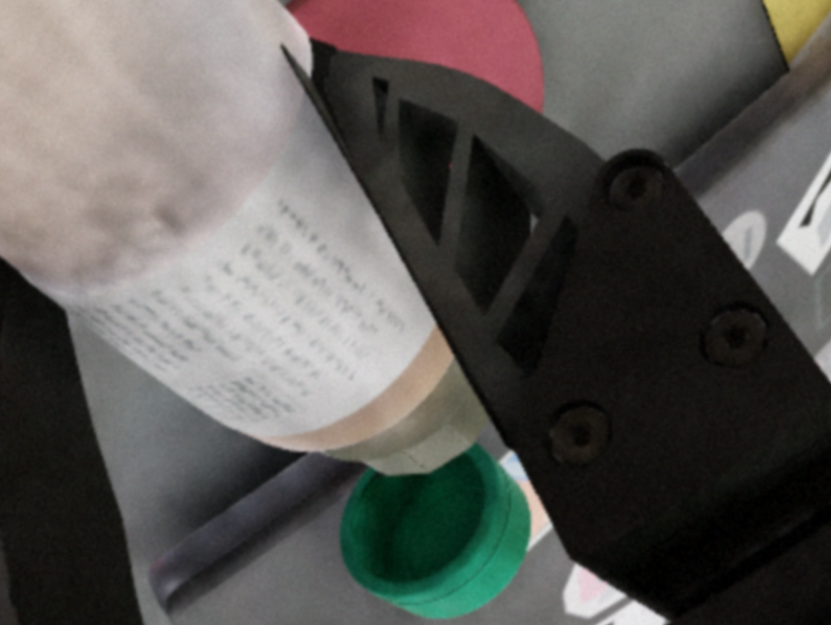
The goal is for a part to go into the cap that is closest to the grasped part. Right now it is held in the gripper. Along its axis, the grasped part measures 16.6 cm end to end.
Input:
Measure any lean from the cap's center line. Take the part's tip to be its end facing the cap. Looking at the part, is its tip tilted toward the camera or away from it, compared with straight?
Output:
away
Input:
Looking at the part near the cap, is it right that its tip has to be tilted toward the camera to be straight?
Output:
Yes
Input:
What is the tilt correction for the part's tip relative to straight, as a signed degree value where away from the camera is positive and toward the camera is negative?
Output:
-7°
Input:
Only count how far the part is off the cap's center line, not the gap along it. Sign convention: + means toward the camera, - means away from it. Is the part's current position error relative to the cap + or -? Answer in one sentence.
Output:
The error is +.
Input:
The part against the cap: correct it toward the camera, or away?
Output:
away
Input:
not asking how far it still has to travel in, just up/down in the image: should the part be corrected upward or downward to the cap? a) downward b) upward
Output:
a
